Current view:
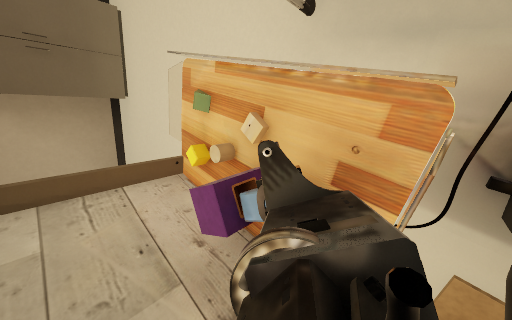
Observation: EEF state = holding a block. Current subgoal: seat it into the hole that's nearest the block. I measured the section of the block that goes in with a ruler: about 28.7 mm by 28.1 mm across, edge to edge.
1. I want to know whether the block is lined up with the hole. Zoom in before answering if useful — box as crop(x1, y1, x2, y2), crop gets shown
crop(210, 170, 310, 270)
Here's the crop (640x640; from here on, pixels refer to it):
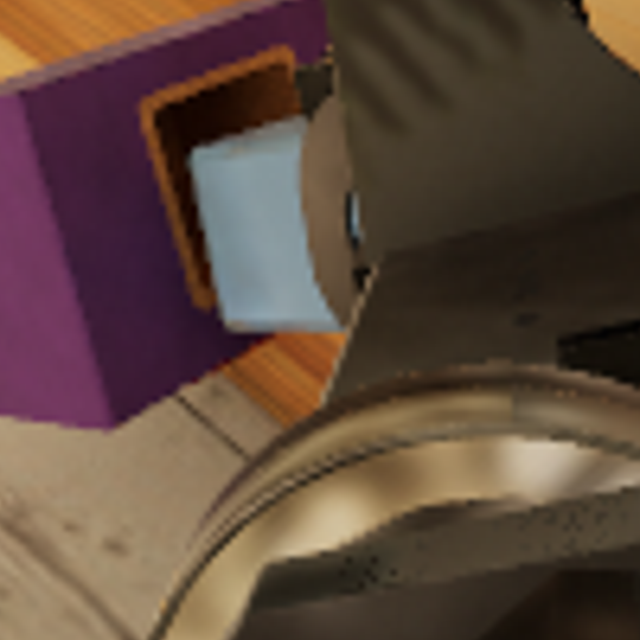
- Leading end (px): [261, 217]
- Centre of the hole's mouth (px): [246, 170]
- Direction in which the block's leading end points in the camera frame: [-0.72, 0.20, 0.66]
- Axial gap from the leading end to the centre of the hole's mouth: 1.1 mm
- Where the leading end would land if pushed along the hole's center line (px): [257, 217]
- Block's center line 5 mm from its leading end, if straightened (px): [282, 216]
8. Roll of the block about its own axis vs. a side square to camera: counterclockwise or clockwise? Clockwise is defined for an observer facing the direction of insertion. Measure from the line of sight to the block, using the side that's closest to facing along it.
Counterclockwise
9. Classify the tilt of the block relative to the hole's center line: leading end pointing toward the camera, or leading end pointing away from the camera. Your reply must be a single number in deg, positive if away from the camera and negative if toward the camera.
-3.3
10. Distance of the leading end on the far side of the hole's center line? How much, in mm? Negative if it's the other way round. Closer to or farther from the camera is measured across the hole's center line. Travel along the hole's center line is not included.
1.7
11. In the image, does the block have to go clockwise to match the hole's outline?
No.
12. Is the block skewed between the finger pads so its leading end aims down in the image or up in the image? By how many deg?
Hard to tell from this view: somewhere between 24.0 deg up and 8.0 deg down. A closer look or another angle would help.
